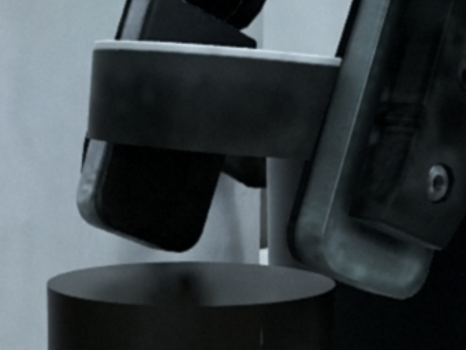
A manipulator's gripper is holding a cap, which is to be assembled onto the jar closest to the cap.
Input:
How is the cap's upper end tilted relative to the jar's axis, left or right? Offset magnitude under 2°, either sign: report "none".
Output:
right

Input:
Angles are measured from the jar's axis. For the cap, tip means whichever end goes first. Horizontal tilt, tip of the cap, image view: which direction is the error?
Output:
Left
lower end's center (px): (233, 148)
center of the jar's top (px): (191, 279)
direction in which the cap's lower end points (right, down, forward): [-0.08, 0.99, 0.11]
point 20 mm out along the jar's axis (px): (191, 137)
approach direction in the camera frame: [-0.01, 0.99, 0.12]
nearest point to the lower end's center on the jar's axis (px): (191, 148)
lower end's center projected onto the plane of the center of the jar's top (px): (233, 280)
